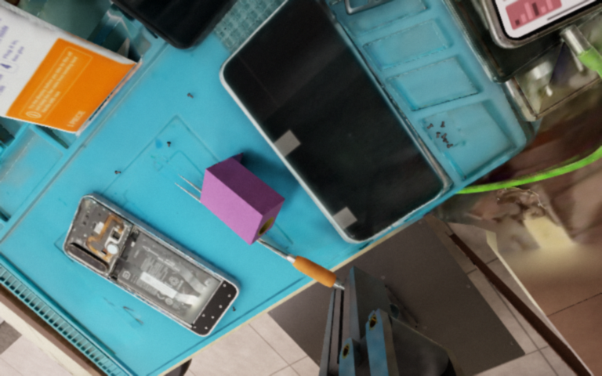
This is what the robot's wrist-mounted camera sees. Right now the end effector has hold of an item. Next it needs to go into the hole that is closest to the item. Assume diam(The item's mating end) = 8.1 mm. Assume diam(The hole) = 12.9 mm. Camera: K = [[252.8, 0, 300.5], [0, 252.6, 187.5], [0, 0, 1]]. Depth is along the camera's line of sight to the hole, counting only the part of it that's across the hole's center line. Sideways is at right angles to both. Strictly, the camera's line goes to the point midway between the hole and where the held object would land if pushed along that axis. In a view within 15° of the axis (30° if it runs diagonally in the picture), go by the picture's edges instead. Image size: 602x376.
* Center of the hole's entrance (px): [266, 226]
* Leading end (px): [260, 241]
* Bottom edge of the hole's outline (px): [259, 234]
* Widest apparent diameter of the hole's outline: 20 px
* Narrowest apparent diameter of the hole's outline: 5 px
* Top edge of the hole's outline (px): [272, 218]
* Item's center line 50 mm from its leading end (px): [328, 278]
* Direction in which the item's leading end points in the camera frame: [-0.87, -0.49, -0.04]
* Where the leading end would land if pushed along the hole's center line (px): [256, 238]
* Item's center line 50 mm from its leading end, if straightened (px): [322, 295]
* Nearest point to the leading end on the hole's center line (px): [269, 229]
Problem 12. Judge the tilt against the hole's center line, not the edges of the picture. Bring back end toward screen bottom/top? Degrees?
Toward screen bottom, 11.3°
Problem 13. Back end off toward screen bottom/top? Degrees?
Toward screen top, 11.3°
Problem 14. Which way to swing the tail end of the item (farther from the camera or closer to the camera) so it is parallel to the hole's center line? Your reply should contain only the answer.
Closer
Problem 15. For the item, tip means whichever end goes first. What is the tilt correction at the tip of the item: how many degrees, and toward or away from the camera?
13.2° away from the camera
